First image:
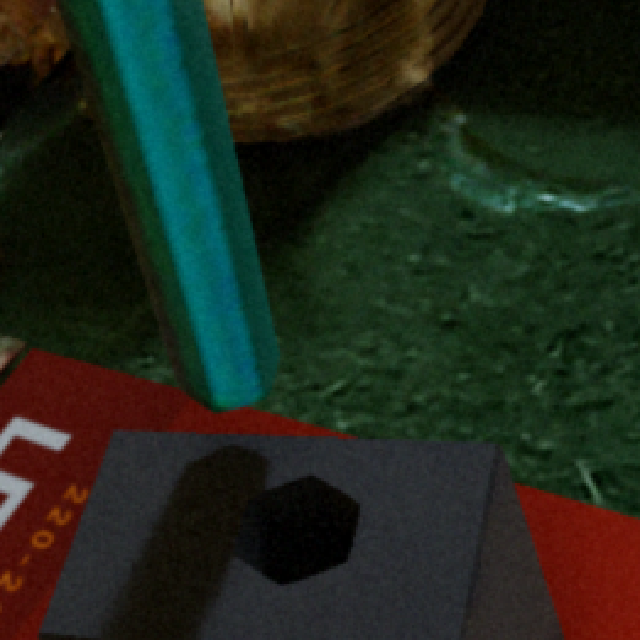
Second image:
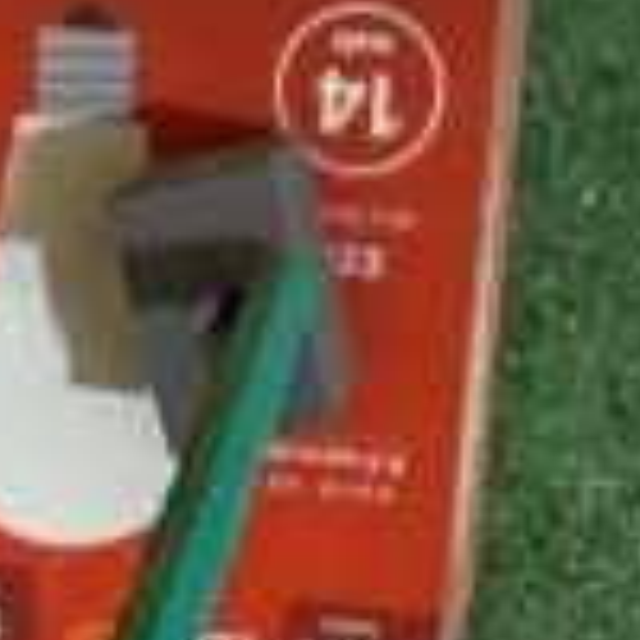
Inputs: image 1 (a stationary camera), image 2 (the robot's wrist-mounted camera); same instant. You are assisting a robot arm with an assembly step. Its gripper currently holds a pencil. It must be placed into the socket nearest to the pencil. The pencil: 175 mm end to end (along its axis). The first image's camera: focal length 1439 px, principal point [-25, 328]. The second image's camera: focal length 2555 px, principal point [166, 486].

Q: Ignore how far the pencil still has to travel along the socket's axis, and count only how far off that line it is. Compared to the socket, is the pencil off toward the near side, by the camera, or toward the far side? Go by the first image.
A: Toward the far side, 9.5 mm.
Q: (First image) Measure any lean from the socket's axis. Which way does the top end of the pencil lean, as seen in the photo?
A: Right
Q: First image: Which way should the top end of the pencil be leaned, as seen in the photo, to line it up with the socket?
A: Left
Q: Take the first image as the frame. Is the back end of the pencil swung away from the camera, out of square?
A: No
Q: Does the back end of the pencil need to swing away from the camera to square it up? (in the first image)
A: Yes
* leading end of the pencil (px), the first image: [229, 375]
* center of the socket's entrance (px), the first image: [296, 528]
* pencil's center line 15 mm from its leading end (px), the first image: [194, 242]
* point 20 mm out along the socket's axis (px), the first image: [206, 352]
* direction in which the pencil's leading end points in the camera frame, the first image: [0.29, 0.61, 0.74]
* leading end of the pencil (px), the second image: [283, 286]
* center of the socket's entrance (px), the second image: [232, 333]
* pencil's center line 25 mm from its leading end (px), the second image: [252, 373]
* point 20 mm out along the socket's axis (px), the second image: [203, 369]
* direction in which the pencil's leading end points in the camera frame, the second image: [0.17, -0.42, 0.89]
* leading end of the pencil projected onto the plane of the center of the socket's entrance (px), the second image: [292, 274]
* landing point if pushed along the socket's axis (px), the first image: [259, 435]
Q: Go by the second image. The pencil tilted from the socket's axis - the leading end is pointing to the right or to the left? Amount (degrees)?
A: 0°
